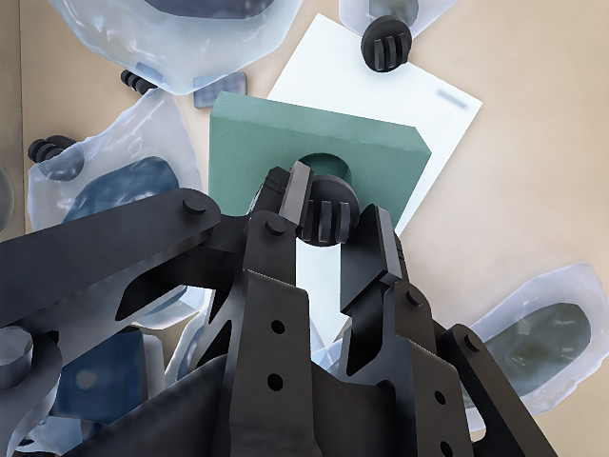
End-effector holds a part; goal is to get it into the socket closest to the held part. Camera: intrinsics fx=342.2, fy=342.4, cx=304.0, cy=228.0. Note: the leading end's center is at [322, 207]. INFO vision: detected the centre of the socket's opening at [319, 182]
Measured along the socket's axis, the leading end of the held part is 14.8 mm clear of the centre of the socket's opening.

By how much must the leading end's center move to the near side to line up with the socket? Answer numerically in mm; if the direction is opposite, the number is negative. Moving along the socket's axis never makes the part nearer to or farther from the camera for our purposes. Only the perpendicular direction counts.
1.7

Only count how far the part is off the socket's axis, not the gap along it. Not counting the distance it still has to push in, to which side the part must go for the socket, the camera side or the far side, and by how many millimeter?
To the camera side, 1.7 mm.

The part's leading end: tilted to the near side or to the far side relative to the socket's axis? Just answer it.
far side
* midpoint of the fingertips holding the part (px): [328, 215]
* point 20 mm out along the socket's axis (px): [322, 212]
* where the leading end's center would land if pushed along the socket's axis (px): [320, 185]
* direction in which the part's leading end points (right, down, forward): [-0.01, -0.43, 0.90]
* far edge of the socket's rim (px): [322, 208]
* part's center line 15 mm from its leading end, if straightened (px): [325, 232]
